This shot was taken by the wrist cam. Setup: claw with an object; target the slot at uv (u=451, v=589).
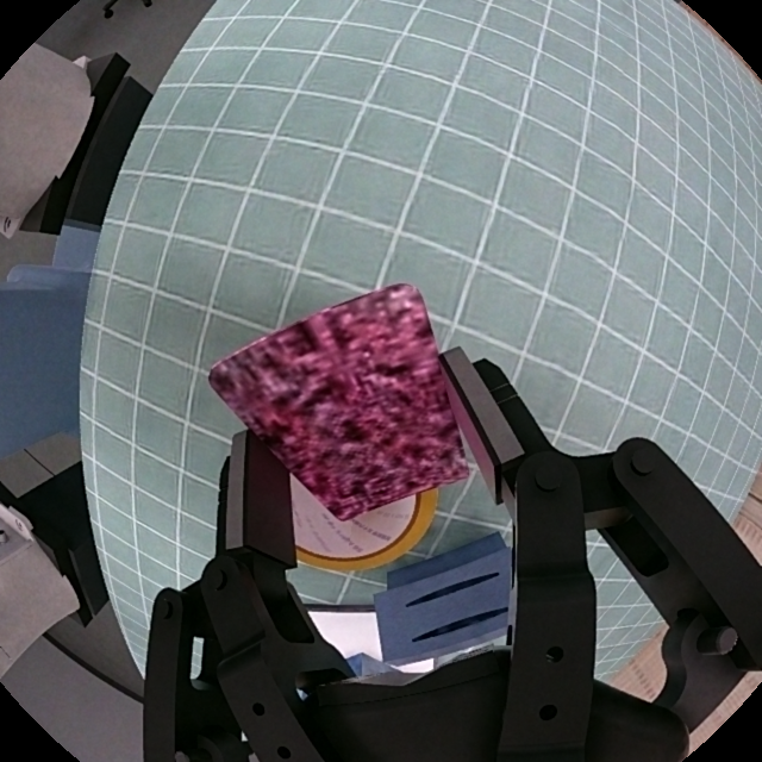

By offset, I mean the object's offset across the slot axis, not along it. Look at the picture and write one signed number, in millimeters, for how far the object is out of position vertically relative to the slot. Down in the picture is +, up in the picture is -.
-10.8 mm
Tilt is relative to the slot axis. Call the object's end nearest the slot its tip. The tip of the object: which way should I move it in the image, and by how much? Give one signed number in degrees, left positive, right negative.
-4°
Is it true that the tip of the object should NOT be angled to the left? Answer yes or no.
yes
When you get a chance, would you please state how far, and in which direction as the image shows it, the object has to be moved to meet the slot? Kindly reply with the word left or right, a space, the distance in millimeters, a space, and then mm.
left 2.0 mm
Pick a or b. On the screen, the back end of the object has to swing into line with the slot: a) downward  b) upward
b
